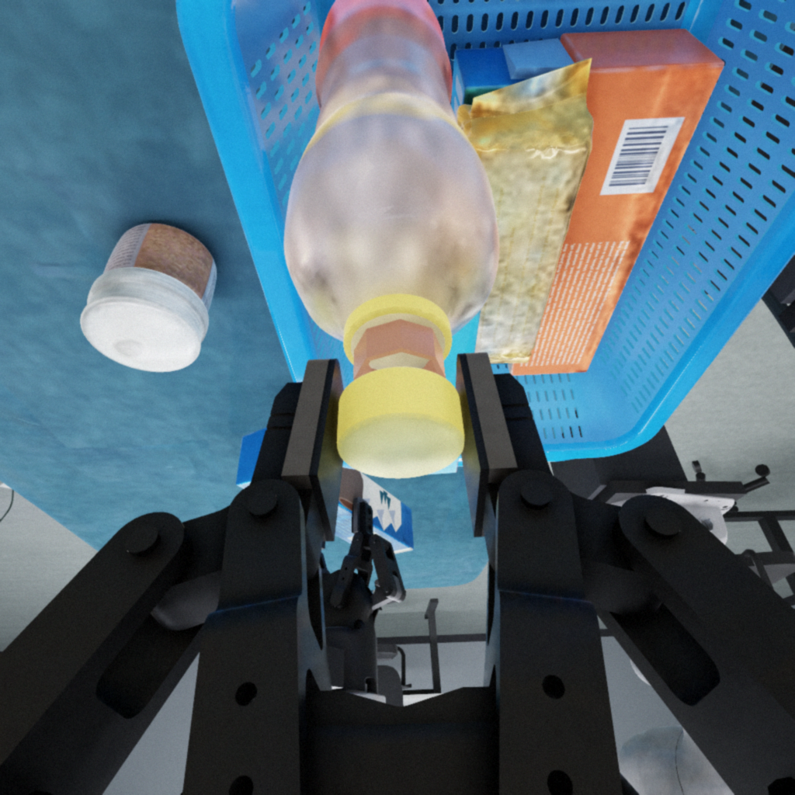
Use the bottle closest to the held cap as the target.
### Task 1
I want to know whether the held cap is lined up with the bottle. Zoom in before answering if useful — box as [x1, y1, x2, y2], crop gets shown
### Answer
[300, 290, 510, 500]
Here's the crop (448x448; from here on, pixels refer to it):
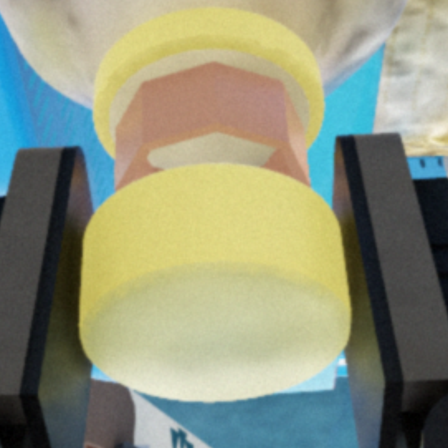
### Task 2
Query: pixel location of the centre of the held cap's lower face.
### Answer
[211, 239]
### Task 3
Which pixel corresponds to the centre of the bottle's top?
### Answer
[212, 189]
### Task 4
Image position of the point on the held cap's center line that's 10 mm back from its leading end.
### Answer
[215, 314]
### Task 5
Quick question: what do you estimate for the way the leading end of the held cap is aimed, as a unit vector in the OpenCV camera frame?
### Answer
[-0.04, -0.81, 0.59]
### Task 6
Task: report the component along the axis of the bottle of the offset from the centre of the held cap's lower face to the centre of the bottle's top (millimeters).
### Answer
10.0 mm
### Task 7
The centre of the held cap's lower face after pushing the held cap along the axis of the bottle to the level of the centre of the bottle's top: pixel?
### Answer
[208, 171]
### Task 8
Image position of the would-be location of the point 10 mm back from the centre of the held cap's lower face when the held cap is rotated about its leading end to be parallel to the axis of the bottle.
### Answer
[215, 314]
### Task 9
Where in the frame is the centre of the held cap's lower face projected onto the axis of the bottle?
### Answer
[216, 256]
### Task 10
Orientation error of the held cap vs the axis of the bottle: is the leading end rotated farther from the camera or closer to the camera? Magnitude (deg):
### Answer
Farther, 0.4°
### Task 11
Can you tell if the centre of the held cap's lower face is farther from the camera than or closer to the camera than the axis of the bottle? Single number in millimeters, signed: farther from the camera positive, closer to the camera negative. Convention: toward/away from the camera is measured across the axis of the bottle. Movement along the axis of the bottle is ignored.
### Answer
-3.6
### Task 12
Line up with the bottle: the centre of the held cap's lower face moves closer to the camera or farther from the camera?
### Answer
Farther
